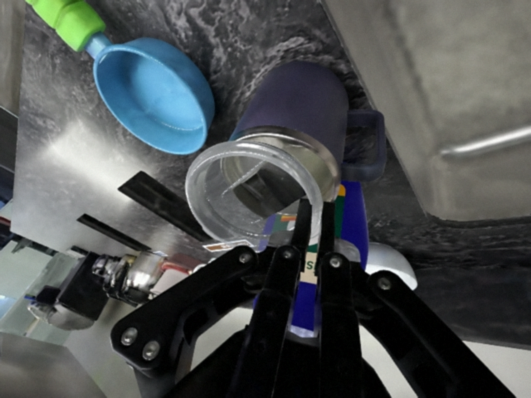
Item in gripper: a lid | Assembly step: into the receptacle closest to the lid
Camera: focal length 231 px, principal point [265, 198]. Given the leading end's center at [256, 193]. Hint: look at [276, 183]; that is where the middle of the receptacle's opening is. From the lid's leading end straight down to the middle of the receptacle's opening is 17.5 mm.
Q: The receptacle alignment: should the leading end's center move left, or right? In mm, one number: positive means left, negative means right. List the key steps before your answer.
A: Leading end at [256, 193], receptacle at [276, 183]
Gap along the axis ≈ 17.5 mm
Pushed straight in, it lands at [263, 174]
Its miss has a component of 14.9 px left
Scale that way ≈ 1.36 px/mm
Offset = 14.9 / 1.36 = 11.0 mm
So: -11.0
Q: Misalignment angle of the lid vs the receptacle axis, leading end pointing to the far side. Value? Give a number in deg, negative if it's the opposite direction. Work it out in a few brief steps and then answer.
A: If it were straight, the lid would be seen about 56° from end-on
It's seen about 40° from end-on
Its rear end leans 56 - 40 = 16° to the near side, so its leading end points to the far side
So: 16
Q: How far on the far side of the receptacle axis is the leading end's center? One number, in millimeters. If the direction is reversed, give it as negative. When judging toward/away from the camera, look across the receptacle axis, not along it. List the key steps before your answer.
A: Leading end at [256, 193], receptacle at [276, 183]
Gap along the axis ≈ 17.5 mm
Pushed straight in, it lands at [263, 174]
Its miss has a component of 3.7 px to the near side
Scale that way ≈ 0.86 px/mm
Offset = 3.7 / 0.86 = 4.3 mm
So: -4.3
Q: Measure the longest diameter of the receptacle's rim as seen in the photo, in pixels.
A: 114 px
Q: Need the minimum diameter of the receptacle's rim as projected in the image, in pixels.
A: 72 px
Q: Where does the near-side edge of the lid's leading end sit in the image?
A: [272, 143]
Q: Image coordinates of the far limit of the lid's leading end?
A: [245, 229]
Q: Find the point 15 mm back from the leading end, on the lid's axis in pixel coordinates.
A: [251, 207]
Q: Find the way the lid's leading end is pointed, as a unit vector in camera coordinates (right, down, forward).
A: [0.21, -0.61, 0.76]
